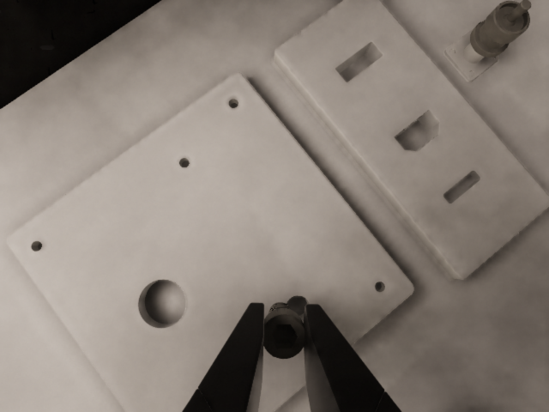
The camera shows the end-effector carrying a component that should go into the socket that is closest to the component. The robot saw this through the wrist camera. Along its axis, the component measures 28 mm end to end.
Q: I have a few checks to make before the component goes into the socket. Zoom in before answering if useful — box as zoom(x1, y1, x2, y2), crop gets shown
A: zoom(220, 270, 320, 370)
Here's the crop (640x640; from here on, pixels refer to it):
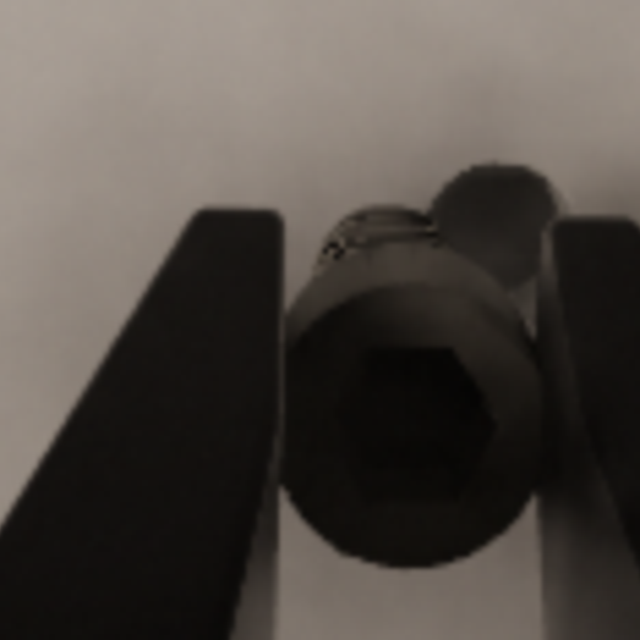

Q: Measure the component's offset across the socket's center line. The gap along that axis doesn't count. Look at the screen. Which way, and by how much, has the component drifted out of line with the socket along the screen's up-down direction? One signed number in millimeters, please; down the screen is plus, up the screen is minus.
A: +1 mm

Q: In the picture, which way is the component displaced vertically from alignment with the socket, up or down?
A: Down

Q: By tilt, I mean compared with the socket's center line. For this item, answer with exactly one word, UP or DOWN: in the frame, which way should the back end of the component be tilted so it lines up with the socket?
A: UP

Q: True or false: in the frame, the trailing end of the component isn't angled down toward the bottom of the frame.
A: False

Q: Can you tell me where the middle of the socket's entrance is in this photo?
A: (500, 243)

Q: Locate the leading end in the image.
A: (384, 275)

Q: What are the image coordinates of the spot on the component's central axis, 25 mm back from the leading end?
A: (407, 404)

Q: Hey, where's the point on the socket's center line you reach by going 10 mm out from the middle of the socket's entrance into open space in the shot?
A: (518, 271)

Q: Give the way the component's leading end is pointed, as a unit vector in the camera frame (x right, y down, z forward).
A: [-0.03, 0.05, 1.00]

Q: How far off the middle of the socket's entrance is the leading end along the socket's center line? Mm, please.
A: Unclear from nearly end-on: probably 0 to 14 mm. A side view would settle it.

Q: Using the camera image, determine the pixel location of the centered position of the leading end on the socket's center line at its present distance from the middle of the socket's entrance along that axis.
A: (505, 250)

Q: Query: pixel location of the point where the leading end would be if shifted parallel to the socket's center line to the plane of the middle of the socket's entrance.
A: (382, 267)

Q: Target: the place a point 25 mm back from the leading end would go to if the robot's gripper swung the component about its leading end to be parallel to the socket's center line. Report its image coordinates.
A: (411, 365)

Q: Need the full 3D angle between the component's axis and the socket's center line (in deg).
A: 4.0 degrees
